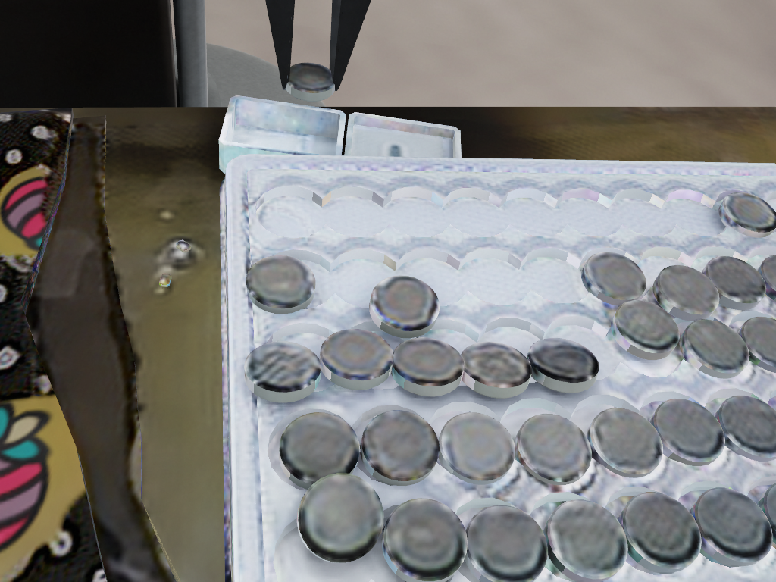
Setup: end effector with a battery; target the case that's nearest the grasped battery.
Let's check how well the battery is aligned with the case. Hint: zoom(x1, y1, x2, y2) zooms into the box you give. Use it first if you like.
zoom(170, 0, 430, 260)
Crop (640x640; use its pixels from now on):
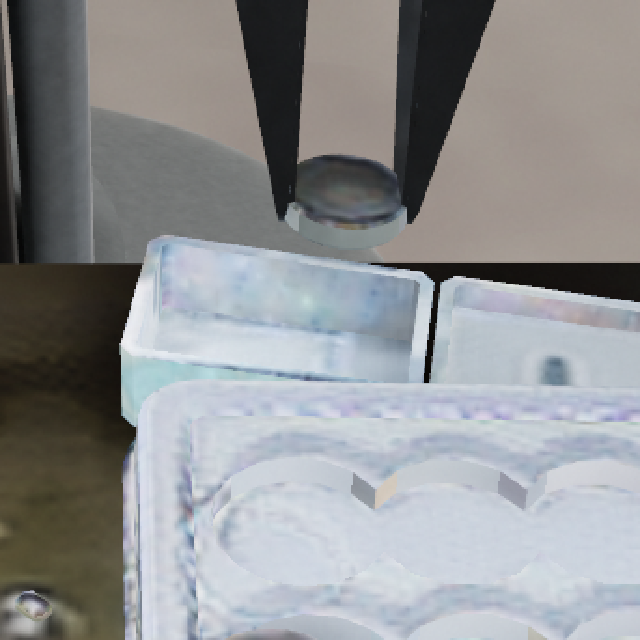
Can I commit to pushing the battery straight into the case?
Not yet. Shift the battery 4.9 mm to the left and 3.5 mm nearer to the camera. Then push it straight in.
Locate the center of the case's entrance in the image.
[282, 312]
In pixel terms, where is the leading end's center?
[344, 217]
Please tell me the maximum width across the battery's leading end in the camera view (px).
127 px
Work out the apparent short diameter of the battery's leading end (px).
73 px
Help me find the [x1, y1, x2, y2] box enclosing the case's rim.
[134, 242, 421, 385]
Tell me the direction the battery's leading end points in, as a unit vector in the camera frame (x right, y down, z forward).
[-0.14, 0.65, 0.74]
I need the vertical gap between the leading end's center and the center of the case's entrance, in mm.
8.7 mm
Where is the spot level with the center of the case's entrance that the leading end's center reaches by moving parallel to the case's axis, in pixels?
[337, 294]
